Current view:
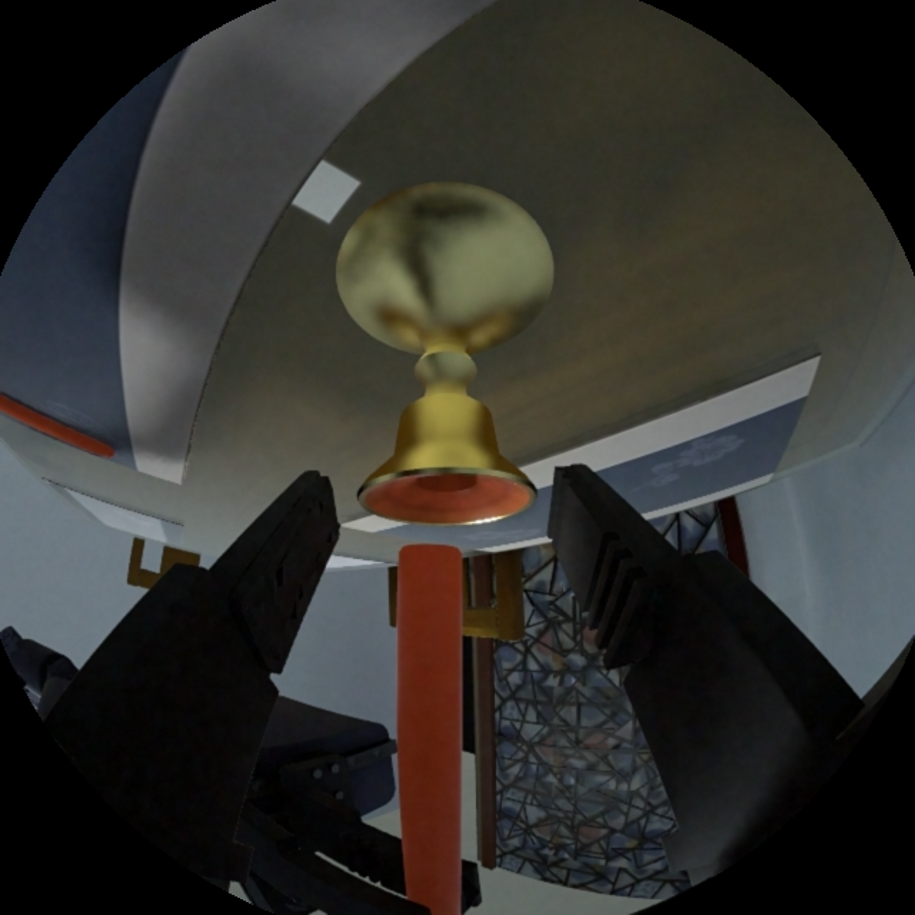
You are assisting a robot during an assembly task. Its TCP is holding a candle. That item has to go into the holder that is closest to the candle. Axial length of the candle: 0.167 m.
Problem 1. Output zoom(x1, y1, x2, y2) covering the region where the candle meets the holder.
zoom(290, 420, 610, 740)
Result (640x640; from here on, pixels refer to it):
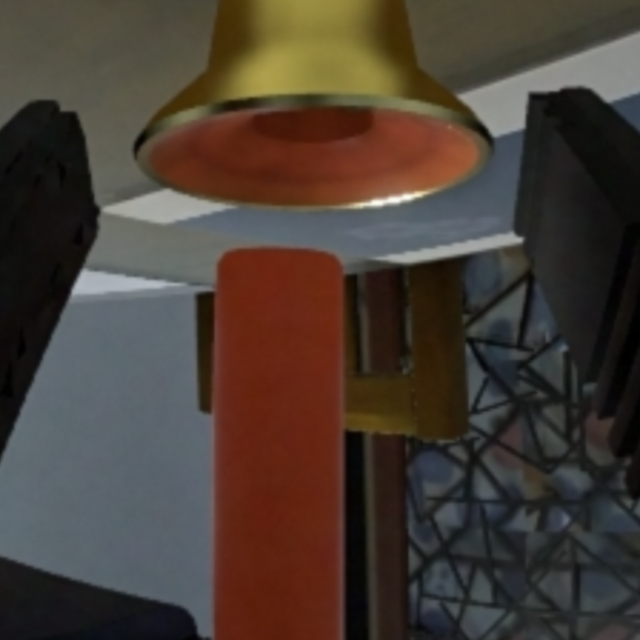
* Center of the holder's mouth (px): (314, 170)
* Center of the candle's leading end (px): (280, 256)
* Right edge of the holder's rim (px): (468, 167)
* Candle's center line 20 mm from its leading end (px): (277, 474)
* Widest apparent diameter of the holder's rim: 317 px
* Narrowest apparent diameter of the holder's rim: 93 px
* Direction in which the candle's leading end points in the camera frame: [0.00, -0.91, 0.42]
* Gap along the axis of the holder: 8.7 mm
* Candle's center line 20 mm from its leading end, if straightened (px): (283, 473)
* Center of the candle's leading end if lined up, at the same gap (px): (315, 259)
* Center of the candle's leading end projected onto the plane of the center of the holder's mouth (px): (279, 166)
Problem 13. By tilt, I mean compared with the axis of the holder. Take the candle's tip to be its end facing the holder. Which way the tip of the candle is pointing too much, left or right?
It points too much to the right.
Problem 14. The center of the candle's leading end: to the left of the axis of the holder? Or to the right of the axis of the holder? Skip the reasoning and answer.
Left
